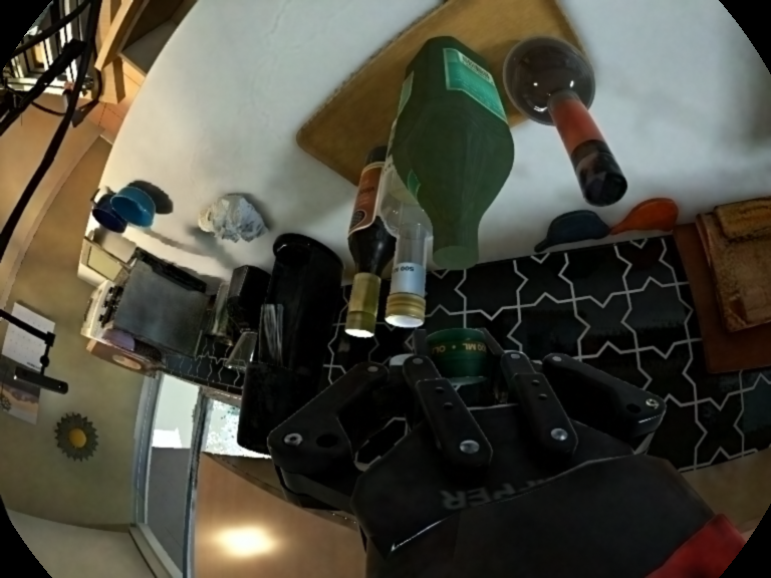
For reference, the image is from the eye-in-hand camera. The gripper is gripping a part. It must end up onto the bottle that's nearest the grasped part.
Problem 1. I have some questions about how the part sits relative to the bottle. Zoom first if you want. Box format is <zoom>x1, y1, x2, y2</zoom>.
<zoom>350, 190, 550, 390</zoom>
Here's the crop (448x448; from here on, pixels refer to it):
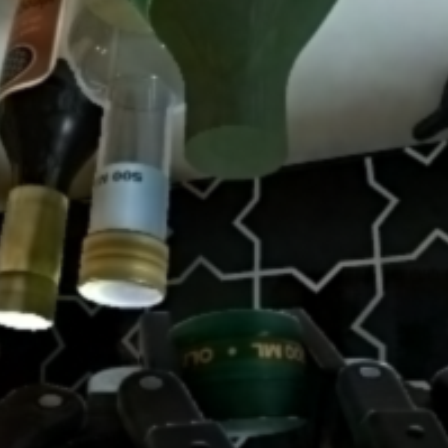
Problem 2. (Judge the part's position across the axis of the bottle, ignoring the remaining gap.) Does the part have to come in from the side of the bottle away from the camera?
Yes
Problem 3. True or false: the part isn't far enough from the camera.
False
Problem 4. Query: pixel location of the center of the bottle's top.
(236, 154)
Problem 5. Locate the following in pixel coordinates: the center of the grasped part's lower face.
(233, 328)
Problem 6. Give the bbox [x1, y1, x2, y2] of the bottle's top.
[183, 125, 288, 179]
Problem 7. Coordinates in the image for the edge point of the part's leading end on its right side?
(301, 323)
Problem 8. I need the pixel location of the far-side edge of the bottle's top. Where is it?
(235, 180)
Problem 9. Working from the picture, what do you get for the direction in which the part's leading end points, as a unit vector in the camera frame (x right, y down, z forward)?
[0.00, -0.90, 0.44]
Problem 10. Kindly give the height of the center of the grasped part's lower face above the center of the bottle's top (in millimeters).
40.6
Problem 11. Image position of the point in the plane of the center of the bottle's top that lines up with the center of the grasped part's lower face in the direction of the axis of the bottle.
(237, 173)
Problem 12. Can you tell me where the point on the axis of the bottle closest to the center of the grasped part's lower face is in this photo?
(232, 316)
